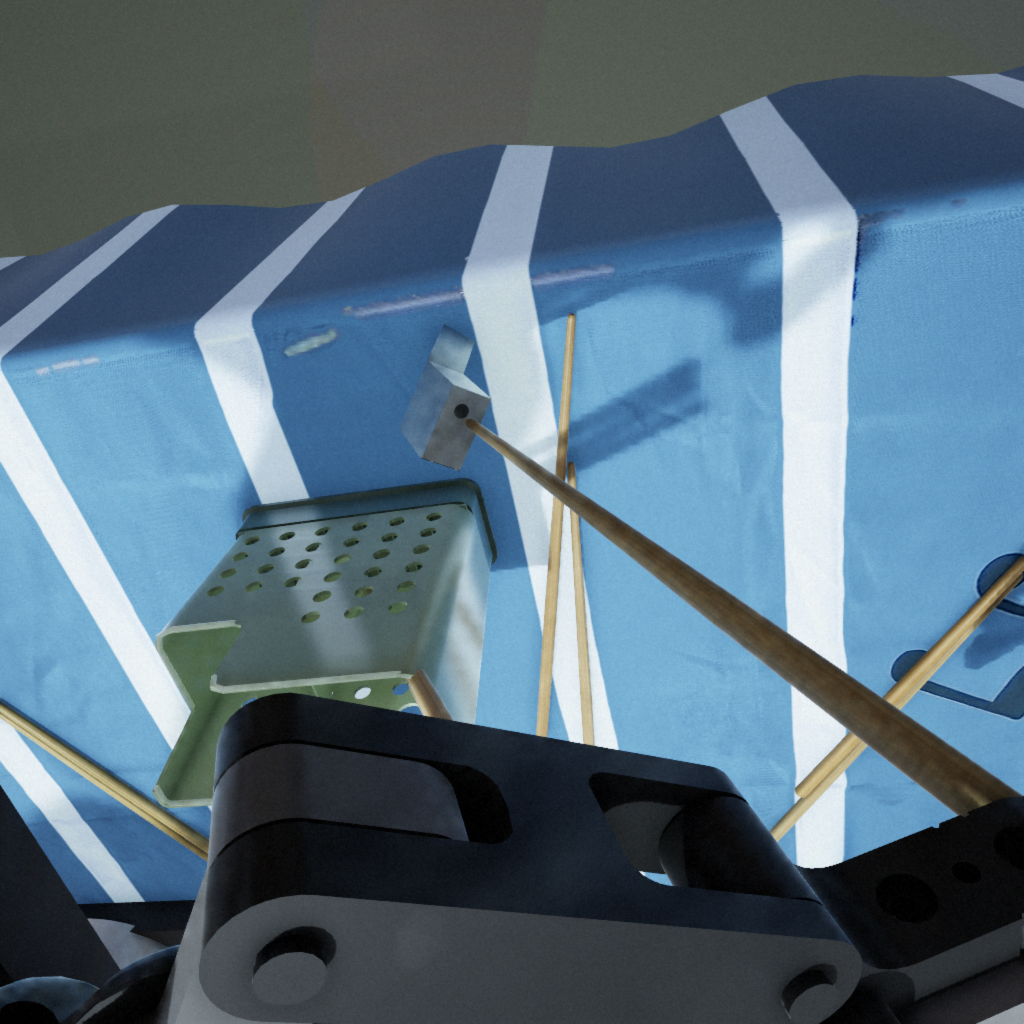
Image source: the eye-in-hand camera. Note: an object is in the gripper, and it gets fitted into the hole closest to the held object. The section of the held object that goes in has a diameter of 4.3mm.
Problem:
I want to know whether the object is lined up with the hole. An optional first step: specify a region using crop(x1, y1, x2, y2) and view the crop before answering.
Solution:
crop(410, 370, 510, 470)
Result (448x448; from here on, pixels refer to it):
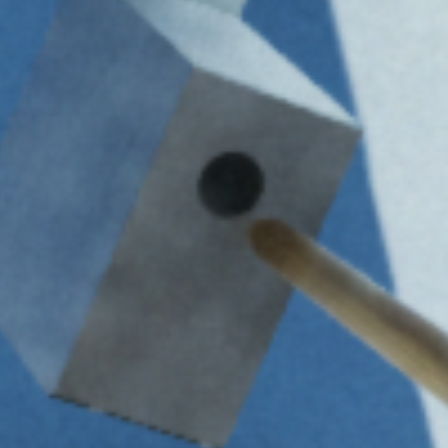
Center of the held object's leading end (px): [261, 232]
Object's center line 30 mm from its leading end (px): [389, 326]
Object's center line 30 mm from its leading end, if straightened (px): [375, 348]

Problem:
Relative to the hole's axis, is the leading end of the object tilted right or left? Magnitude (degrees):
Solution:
Left, 2 deg

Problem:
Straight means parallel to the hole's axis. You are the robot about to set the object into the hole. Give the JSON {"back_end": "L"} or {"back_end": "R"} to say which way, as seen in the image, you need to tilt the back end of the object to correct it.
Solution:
{"back_end": "L"}

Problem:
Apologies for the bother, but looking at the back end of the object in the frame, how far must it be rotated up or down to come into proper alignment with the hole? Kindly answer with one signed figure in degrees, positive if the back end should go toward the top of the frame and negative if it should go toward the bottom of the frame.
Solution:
-3°

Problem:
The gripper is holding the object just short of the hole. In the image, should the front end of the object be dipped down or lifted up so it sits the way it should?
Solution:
up

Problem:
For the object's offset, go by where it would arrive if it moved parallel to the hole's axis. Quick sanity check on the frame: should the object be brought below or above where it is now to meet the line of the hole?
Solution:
Above

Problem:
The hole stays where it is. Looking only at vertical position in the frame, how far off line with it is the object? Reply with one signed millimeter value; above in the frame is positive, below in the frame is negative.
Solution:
-4 mm
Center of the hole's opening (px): [230, 185]
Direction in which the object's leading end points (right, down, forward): [-0.38, -0.34, 0.86]
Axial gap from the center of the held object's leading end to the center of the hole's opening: 2 mm
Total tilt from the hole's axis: 4 deg
